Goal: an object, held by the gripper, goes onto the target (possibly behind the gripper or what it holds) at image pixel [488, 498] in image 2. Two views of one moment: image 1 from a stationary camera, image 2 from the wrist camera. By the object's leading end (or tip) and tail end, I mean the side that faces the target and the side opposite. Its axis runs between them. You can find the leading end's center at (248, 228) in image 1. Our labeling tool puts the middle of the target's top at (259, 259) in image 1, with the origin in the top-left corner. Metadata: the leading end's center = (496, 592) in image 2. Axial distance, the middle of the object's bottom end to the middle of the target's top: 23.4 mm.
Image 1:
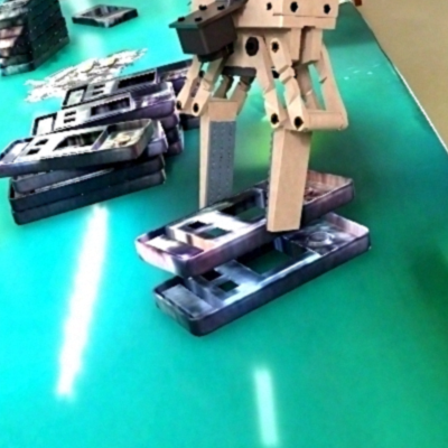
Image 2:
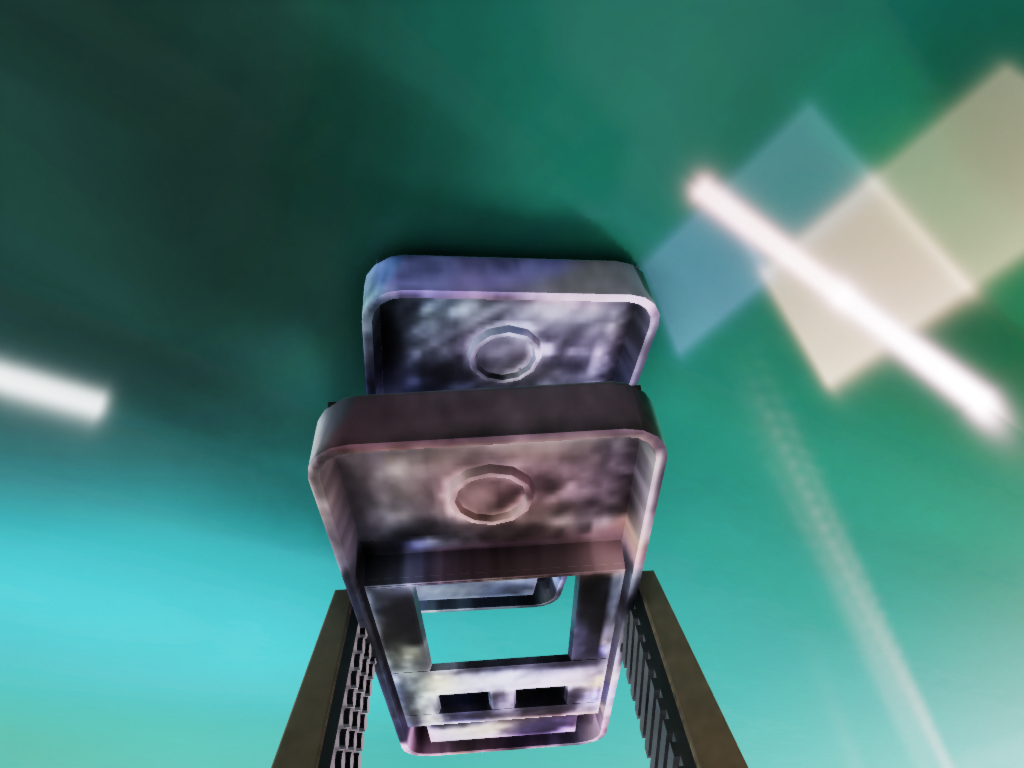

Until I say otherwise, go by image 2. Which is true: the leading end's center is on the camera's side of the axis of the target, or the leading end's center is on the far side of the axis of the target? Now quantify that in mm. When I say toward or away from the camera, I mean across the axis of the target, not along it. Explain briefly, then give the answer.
Image 2: leading end at (496, 592), target at (488, 498)
Image 1: leading end at (248, 228), target at (259, 259)
Let g be the gap along the axis, d the offset away from image 2's camera, and s the offset to the right in image 2
s ≈ -0.3 mm
In image 2 it looks 21.1 mm out along the axis: 0.84 g + 0.54 d = 21.1
In image 1 it looks 19.8 mm out along the axis: 0.88 g - 0.28 d - 0.39 s = 19.8
Solving: g = 23.3 mm, d = 2.9 mm
Final answer: Far side, 2.9 mm
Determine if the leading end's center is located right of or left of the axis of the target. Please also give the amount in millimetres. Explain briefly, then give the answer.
Leading end at (496, 592), target at (488, 498)
Gap along the axis ≈ 23.4 mm
Pushed straight on, it lands at (488, 504)
Its miss has a component of 1.1 px left
Scale that way ≈ 4.01 px/mm
Offset = 1.1 / 4.01 = 0.3 mm
Final answer: Left, 0.3 mm
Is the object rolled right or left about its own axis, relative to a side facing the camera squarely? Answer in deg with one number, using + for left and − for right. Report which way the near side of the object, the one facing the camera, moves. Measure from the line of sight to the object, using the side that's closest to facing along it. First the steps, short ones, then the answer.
Across its leading end, its midline runs from (374, 600) to (617, 584)
Square to the camera, that would run from (374, 600) to (617, 584)
So it's rolled about 0°
Final answer: 0
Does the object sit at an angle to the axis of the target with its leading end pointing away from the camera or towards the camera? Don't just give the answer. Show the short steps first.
Leading end at (496, 592)
10 mm back along its center line: (498, 634)
If it were straight, that would be at (500, 635)
The difference has a component of 1.4 px towards the camera
At about 1.84 px/mm, that's 1.4 / 1.84 = 0.8 mm
Its tail end leans asin(0.8 / 10) = 5° that way, so its leading end points away from the camera
Final answer: Away
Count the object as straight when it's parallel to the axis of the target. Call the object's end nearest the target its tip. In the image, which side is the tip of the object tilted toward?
Right
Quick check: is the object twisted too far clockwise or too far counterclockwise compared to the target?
counterclockwise
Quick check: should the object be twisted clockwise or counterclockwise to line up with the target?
clockwise
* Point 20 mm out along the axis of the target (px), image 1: (253, 231)
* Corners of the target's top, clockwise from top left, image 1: (146, 288), (316, 205), (374, 229), (192, 323)
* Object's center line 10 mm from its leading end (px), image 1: (245, 212)
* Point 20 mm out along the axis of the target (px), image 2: (495, 572)
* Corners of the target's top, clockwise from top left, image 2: (357, 290), (672, 296), (557, 608), (380, 617)
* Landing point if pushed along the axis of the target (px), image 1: (256, 261)
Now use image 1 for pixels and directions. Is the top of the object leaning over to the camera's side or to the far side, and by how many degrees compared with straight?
To the far side, 4 degrees.
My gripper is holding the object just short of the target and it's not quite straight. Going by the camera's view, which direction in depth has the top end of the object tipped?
Away from the camera
